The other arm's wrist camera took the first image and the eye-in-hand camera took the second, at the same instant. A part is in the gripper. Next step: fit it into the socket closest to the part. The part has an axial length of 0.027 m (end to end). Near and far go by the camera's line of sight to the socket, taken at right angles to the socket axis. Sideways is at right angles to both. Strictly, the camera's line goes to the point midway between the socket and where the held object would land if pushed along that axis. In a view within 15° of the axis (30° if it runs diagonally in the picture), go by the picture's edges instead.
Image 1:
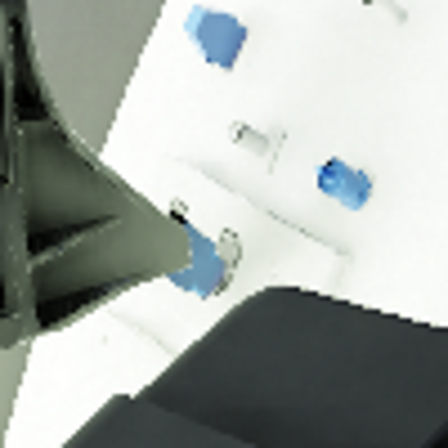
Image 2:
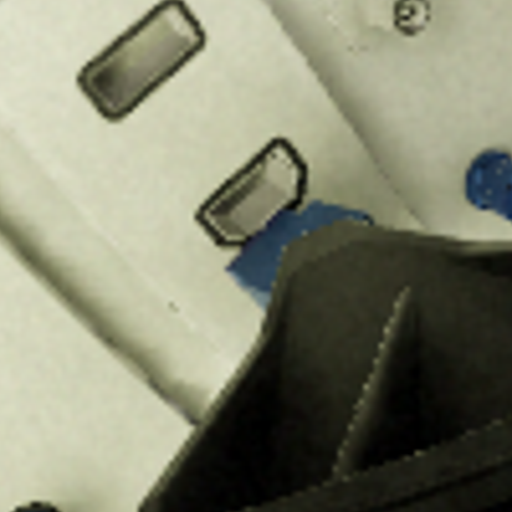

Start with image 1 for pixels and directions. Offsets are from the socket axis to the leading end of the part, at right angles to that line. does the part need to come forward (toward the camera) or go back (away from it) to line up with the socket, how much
back, 5 mm
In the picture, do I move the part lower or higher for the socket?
Move it higher in the picture.
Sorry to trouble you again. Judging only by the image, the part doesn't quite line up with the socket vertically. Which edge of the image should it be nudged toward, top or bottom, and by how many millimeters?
Top, 7 mm
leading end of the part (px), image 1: (212, 279)
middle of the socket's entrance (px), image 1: (223, 263)
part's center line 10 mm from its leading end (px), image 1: (195, 264)
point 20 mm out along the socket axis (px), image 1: (185, 244)
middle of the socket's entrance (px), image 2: (257, 199)
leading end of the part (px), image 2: (263, 252)
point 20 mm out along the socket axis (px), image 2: (305, 235)
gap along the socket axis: 7 mm
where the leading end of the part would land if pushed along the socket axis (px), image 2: (248, 239)
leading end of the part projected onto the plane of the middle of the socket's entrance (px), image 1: (225, 285)
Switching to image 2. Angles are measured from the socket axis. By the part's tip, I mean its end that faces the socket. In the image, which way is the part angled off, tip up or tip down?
Tip down
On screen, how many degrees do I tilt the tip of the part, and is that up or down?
12°, up
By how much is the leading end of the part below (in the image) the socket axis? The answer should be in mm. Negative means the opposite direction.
7
